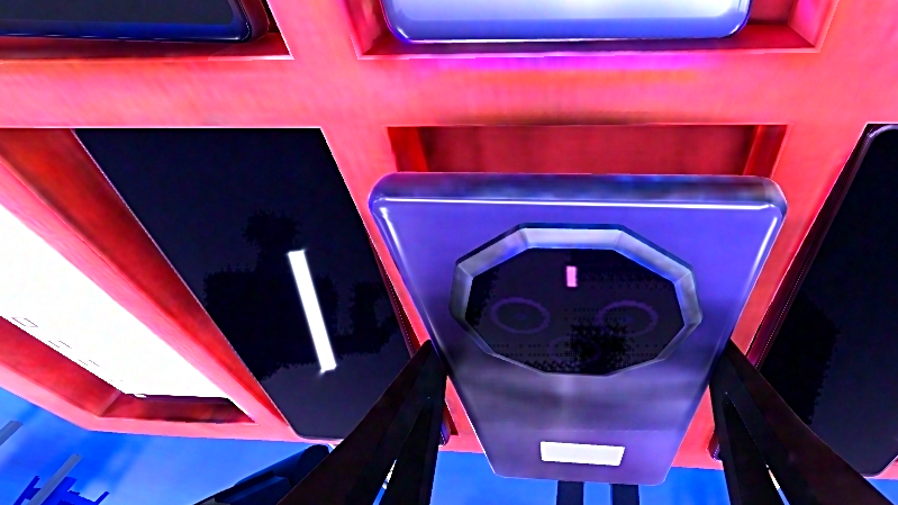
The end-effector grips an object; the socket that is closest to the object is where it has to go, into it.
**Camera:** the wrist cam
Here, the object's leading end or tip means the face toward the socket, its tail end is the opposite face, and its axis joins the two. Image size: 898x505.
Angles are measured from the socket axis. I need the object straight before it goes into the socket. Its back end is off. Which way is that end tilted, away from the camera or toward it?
Away from the camera.
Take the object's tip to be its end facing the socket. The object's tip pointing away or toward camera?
toward
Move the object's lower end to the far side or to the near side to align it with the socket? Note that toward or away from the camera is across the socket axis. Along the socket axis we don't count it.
far side
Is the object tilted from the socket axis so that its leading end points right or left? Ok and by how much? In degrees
left, 1 degree
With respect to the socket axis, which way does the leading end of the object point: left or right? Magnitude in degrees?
left, 1 degree
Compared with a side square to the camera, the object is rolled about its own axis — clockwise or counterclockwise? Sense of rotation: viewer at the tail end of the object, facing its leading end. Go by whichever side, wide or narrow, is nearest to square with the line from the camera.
counterclockwise
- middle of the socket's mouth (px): (580, 343)
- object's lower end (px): (576, 379)
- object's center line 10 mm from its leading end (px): (575, 409)
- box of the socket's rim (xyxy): [382, 121, 789, 449]
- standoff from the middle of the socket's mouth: 15.9 mm
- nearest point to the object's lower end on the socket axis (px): (578, 382)
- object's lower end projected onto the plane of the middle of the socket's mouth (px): (579, 339)
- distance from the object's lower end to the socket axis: 2.4 mm
